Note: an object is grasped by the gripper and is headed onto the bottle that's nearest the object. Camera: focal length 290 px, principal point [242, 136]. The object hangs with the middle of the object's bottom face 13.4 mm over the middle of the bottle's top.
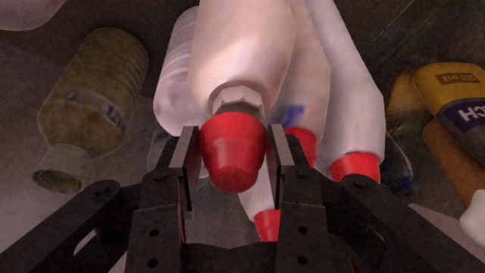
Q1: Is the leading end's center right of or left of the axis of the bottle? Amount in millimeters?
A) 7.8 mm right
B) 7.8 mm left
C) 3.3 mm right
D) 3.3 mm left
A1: D

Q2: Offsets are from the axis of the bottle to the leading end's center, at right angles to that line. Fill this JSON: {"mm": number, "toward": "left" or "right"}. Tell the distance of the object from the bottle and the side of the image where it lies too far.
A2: {"mm": 3.3, "toward": "left"}

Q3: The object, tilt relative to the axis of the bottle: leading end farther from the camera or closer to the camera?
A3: Farther

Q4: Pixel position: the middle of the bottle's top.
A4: [239, 119]

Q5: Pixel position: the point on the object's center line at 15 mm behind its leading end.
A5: [233, 159]

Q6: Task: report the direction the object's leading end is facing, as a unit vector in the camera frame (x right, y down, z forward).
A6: [-0.03, -0.69, 0.73]

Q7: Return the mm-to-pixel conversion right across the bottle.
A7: 1.9

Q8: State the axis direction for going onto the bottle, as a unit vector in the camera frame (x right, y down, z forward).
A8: [-0.02, -0.75, 0.67]

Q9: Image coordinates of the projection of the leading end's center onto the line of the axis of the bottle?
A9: [239, 137]

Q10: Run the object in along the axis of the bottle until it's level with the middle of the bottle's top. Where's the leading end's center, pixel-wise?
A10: [233, 119]
